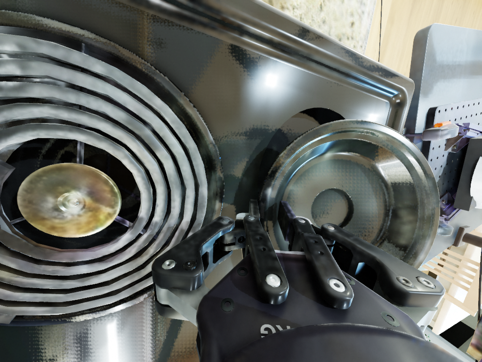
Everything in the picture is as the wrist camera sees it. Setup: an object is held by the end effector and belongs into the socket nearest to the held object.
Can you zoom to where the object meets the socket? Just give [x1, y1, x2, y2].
[150, 30, 430, 310]
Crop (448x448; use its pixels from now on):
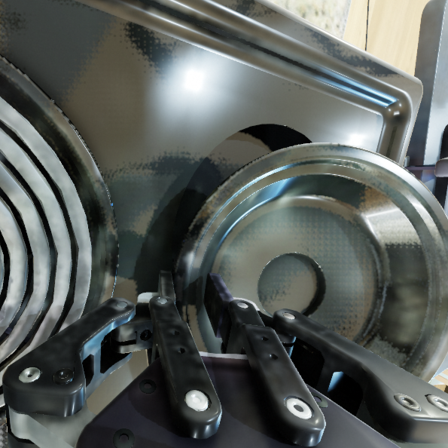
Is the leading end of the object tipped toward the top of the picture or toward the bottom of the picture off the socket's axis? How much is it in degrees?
down, 1°
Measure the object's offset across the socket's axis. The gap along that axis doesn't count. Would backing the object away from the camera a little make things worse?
Yes
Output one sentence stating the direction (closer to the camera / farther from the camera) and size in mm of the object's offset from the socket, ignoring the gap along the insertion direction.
The object is 8.9 mm farther from the camera.
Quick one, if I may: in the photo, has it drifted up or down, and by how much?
Down, 31.0 mm
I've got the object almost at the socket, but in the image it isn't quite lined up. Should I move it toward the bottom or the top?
top
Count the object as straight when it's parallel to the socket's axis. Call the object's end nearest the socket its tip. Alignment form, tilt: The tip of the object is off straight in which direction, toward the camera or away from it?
The tip is off straight by 22° away from the camera.
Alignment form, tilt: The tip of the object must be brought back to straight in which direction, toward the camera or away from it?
The tip must be brought back 22° toward the camera.
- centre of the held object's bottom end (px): [287, 286]
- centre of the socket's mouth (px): [262, 235]
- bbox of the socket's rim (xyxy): [171, 124, 334, 329]
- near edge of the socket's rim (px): [177, 202]
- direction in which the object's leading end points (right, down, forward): [-0.03, -0.10, 0.99]
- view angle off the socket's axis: 47°
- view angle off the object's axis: 33°
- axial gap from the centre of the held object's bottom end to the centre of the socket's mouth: 3.04 cm
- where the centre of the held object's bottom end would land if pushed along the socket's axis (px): [256, 272]
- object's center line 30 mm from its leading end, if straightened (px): [328, 303]
